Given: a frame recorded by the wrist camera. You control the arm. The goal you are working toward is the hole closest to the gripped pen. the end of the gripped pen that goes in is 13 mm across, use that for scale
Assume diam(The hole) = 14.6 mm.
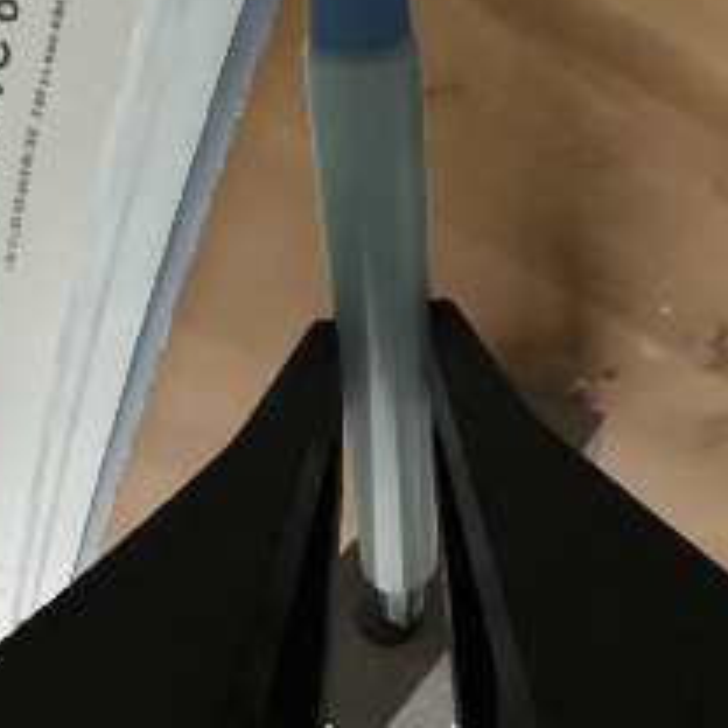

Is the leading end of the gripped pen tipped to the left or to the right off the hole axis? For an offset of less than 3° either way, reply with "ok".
ok
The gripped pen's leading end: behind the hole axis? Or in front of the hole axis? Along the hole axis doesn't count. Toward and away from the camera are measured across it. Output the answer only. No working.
In front
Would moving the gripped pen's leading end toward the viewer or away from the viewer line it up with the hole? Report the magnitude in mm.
Away, 5 mm
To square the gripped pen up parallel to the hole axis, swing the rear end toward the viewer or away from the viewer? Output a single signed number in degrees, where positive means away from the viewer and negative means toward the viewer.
-1
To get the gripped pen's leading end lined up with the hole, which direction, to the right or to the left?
Left
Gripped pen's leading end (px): [402, 625]
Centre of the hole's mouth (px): [390, 617]
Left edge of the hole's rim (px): [353, 619]
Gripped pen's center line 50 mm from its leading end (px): [393, 474]
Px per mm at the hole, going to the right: 4.9
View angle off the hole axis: 29°
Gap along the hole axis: 5 mm
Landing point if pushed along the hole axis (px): [403, 635]
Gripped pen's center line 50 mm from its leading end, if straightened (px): [395, 480]
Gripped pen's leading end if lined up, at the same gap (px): [389, 606]
